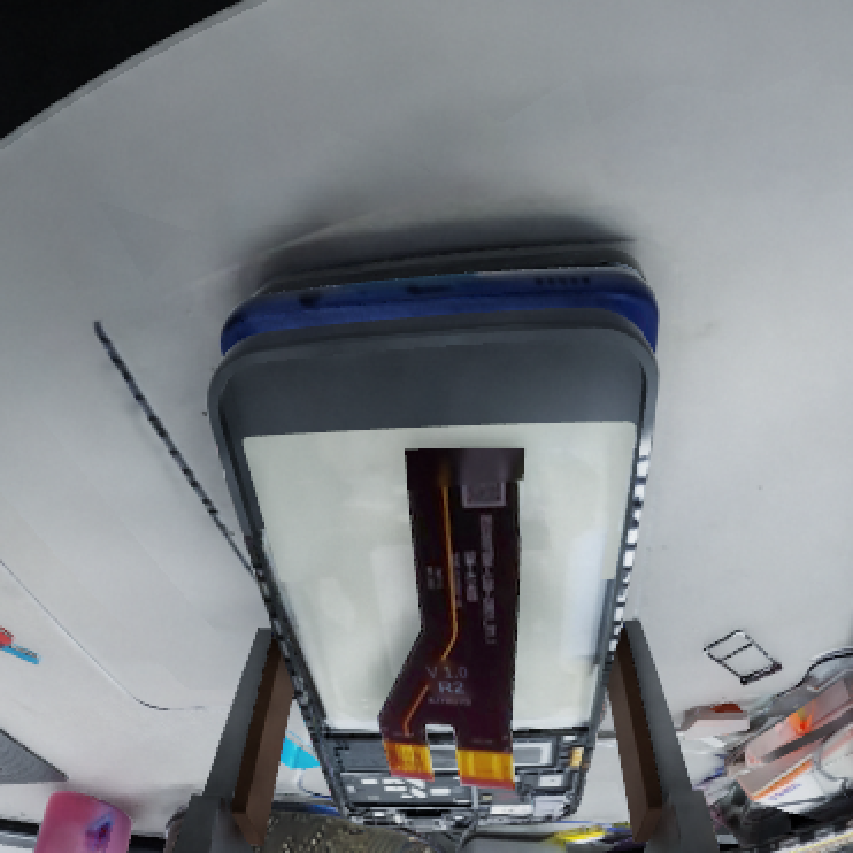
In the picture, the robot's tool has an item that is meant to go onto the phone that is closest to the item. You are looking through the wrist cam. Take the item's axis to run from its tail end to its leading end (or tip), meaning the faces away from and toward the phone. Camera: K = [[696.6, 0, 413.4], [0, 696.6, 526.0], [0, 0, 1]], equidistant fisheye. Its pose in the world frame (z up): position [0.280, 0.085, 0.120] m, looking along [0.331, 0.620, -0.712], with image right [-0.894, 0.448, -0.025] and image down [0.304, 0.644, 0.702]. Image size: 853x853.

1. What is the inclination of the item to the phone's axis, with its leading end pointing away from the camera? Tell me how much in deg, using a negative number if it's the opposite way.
4
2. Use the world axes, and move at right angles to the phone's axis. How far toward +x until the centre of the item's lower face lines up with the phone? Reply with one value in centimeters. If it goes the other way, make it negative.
-0.5
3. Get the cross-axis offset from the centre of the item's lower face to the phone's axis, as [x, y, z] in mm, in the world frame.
[-4.6, -1.2, 0.0]
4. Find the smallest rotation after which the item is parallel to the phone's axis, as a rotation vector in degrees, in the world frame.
[-4, 1, 0]
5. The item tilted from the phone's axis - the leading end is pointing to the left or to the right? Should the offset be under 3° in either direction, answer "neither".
neither
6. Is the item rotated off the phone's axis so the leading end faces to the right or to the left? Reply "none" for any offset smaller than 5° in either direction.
none
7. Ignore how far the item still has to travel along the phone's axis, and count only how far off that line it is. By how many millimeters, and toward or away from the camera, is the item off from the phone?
3 mm away from the camera.
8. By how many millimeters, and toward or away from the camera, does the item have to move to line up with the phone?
3 mm toward the camera.
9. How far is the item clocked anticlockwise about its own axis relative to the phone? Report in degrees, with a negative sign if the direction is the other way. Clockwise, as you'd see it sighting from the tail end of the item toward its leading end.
-2
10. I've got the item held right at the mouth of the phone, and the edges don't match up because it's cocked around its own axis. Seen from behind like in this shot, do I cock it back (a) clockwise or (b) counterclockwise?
b
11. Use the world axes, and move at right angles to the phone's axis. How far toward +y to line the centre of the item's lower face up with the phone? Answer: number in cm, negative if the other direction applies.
-0.1
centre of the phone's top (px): (464,619)
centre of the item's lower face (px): (448,650)
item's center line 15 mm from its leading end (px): (447,704)
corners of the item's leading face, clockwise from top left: (199,331), (657,308), (574,805), (343,808)
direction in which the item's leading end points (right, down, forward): [0.05, -0.65, 0.76]
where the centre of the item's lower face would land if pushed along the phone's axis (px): (448,626)
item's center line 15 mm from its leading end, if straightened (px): (448,706)
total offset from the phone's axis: 0.5 cm
